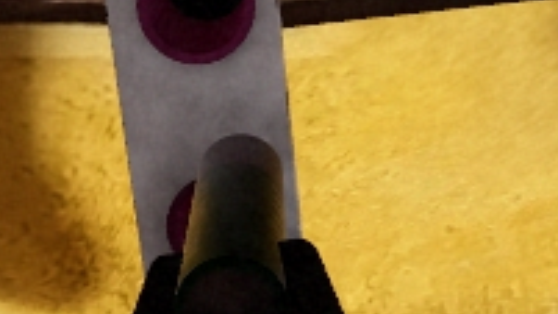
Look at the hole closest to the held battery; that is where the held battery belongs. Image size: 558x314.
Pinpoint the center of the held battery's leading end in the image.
(240, 172)
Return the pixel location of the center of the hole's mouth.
(222, 227)
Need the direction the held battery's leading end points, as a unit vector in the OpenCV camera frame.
[0.04, -0.31, 0.95]
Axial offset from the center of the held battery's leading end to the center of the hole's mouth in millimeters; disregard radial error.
5.3 mm
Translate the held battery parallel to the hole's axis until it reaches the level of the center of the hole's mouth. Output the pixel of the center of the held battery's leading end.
(241, 161)
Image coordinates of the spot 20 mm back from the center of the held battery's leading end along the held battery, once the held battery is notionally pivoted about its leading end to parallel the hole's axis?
(236, 224)
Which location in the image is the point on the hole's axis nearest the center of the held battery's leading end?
(221, 240)
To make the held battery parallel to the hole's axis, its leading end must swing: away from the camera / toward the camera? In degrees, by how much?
Away, 0.9 deg
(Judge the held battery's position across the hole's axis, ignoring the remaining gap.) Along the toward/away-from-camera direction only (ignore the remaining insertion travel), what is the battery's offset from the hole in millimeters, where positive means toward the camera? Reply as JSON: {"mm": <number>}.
{"mm": 8.9}
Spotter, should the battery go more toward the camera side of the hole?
No
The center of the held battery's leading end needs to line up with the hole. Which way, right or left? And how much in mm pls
Left, 1.6 mm
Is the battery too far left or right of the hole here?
right
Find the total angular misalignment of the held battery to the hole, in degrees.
0.9 deg
